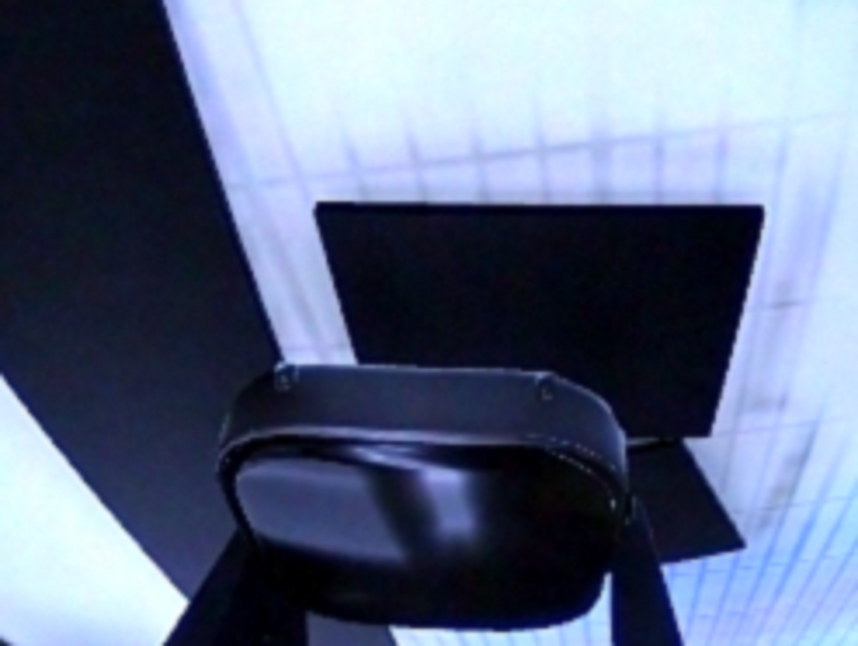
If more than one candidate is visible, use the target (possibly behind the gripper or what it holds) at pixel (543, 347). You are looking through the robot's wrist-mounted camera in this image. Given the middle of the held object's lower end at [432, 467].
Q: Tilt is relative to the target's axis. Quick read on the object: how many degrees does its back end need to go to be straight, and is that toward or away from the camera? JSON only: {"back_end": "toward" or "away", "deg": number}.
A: {"back_end": "away", "deg": 3}
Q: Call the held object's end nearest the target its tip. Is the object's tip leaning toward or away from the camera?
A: It's leaning away from the camera.
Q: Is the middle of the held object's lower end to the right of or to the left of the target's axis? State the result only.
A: left
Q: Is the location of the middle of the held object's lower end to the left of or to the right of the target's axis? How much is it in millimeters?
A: left, 13 mm
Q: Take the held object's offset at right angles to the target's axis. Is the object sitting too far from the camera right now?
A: No
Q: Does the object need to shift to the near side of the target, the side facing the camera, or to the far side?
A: far
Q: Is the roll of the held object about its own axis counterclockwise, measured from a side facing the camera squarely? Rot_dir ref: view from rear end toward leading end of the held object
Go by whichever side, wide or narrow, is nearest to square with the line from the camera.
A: yes
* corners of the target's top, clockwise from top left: [310, 211], [783, 212], [710, 439], [369, 437]
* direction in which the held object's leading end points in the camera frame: [0.06, -0.65, 0.75]
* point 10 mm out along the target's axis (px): [543, 412]
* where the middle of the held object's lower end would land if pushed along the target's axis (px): [444, 321]
